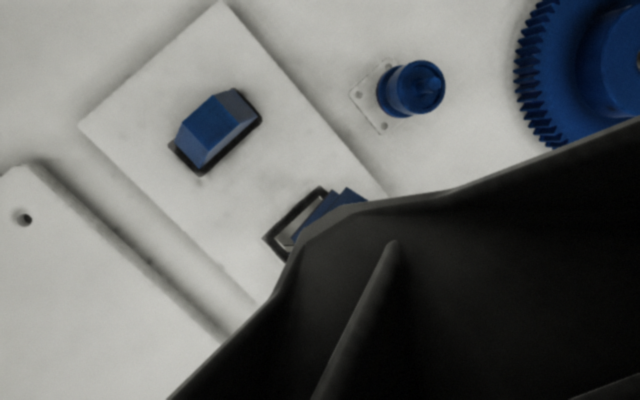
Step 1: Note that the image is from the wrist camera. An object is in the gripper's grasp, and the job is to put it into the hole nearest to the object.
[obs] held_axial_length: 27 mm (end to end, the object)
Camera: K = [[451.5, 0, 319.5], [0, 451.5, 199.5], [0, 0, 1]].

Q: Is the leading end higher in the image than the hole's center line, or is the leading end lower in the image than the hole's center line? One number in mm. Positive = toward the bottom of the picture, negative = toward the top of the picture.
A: -4.3
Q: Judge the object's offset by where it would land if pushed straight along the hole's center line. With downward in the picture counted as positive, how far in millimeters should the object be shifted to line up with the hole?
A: +4.3 mm
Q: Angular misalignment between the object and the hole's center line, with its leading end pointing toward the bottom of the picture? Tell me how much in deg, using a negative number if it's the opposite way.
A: -6
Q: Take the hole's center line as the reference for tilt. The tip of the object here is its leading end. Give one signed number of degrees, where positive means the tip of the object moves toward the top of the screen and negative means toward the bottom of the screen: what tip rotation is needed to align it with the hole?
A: -6
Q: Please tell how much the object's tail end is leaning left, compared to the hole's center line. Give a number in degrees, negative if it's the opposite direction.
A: -4
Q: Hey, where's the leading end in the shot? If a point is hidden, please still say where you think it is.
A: (321, 222)
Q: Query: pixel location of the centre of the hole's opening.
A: (307, 228)
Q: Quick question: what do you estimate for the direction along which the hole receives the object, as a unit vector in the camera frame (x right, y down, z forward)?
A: [-0.21, -0.14, 0.97]
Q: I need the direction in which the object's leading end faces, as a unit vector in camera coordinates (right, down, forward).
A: [-0.27, -0.23, 0.93]
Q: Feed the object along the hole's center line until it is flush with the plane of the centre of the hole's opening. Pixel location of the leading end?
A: (312, 213)
